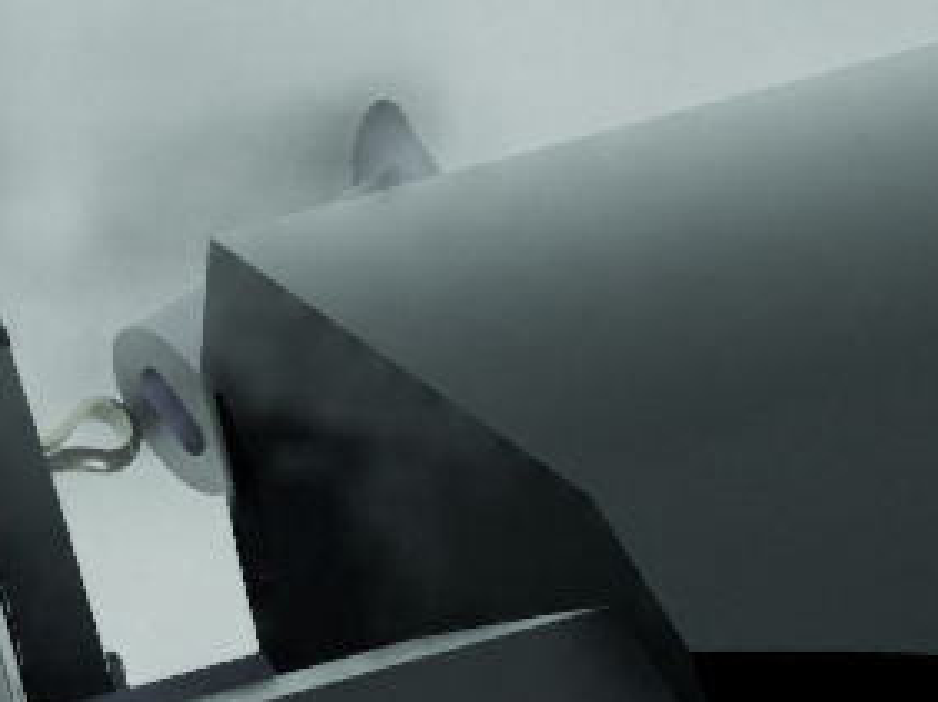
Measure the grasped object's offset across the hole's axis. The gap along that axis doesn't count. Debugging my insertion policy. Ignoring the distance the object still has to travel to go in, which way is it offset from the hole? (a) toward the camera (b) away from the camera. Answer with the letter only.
b

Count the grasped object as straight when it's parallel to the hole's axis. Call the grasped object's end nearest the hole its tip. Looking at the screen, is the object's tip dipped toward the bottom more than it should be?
Yes

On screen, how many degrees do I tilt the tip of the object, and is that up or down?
10°, up
